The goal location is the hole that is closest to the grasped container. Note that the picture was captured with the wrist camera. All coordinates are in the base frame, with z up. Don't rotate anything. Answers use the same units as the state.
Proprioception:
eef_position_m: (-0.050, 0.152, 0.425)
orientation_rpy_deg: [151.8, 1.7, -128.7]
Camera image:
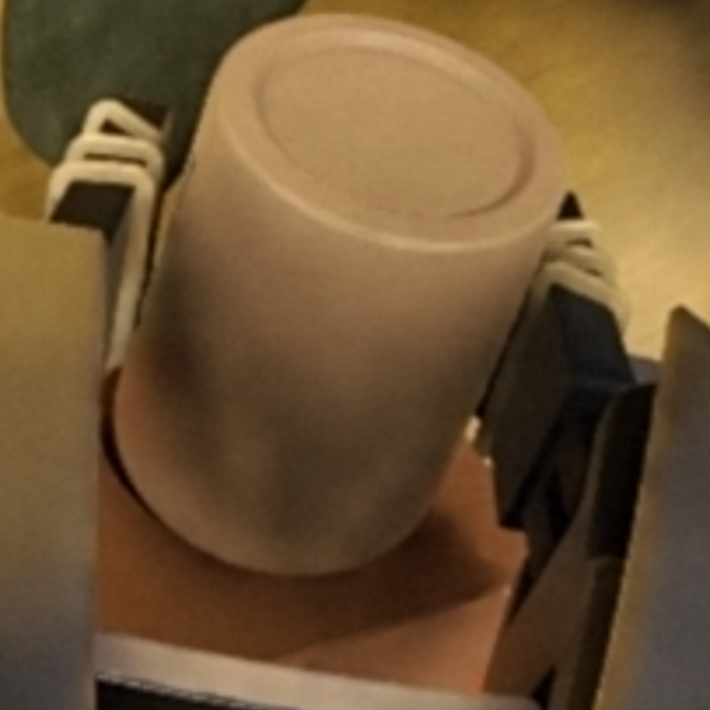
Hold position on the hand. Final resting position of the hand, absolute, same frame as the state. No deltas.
(-0.050, 0.152, 0.425)
